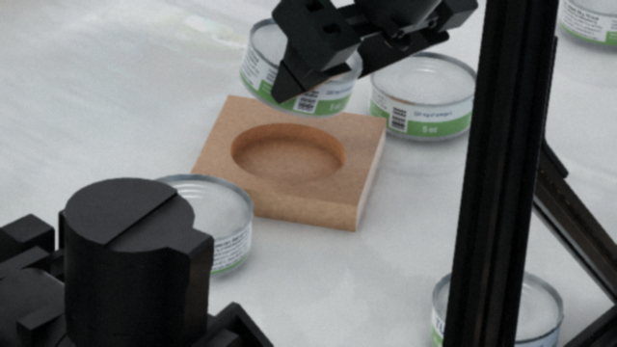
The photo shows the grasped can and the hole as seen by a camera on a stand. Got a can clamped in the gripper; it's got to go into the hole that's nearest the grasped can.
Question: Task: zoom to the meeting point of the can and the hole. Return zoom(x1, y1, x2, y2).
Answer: zoom(200, 0, 410, 210)
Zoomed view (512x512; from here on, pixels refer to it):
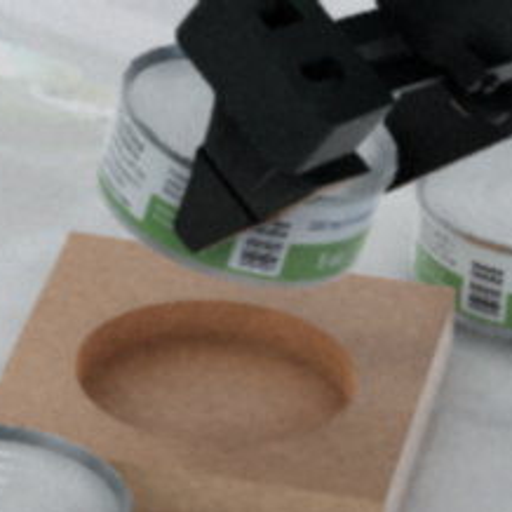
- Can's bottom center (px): (226, 217)
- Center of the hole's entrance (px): (215, 370)
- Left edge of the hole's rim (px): (75, 361)
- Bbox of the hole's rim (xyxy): [75, 299, 355, 445]
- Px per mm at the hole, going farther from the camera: 1.7
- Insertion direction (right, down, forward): [-0.06, 0.85, 0.52]
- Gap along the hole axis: 43.9 mm
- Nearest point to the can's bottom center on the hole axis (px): (223, 243)
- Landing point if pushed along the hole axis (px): (218, 343)

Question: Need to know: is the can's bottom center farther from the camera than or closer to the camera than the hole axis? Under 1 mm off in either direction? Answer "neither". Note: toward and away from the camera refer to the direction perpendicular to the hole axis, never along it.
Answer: Farther

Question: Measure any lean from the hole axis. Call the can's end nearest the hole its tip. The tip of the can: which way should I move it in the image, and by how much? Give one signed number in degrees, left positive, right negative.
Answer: -14°

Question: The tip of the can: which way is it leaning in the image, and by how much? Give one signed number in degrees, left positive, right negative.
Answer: 14°
